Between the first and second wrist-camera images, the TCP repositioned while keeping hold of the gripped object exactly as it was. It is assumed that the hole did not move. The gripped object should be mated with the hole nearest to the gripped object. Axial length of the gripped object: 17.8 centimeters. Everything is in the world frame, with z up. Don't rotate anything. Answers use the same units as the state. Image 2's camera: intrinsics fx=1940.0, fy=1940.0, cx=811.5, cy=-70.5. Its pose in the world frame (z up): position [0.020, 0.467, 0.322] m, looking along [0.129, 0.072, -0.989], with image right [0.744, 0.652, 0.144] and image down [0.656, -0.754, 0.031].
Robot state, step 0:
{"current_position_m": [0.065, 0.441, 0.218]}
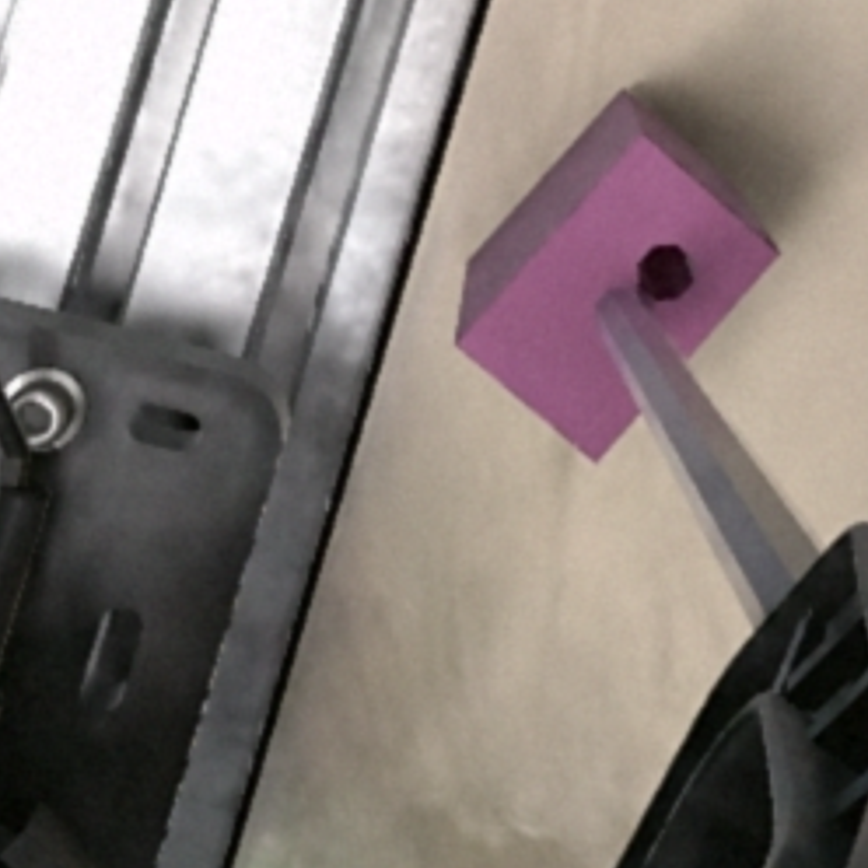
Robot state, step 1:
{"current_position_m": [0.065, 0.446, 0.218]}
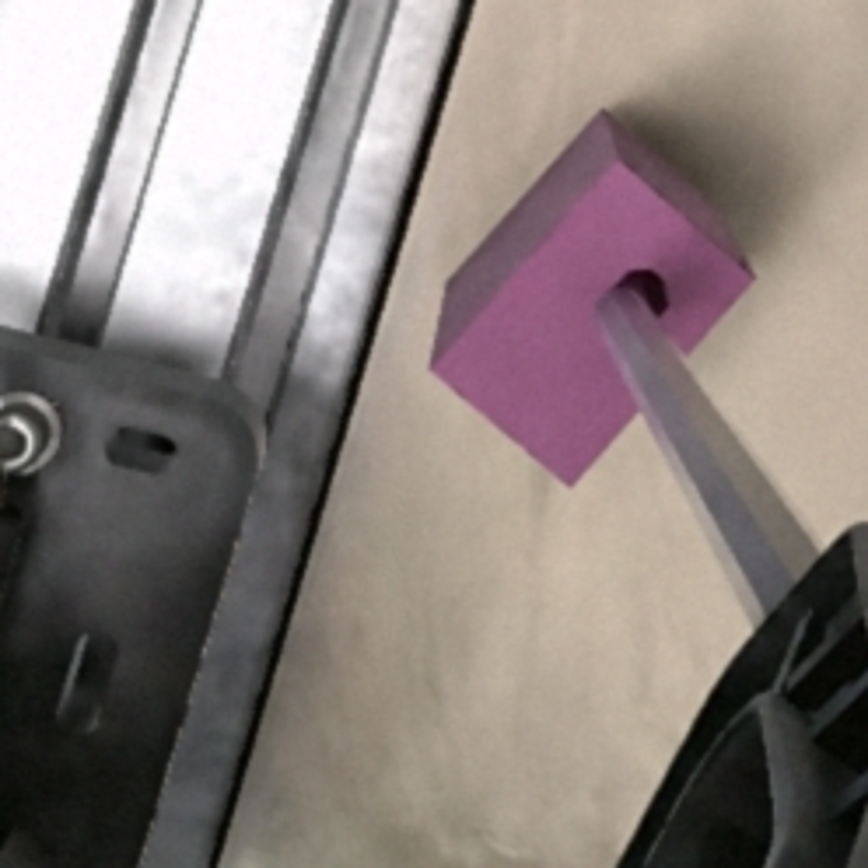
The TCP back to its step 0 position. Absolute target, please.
[0.065, 0.441, 0.218]
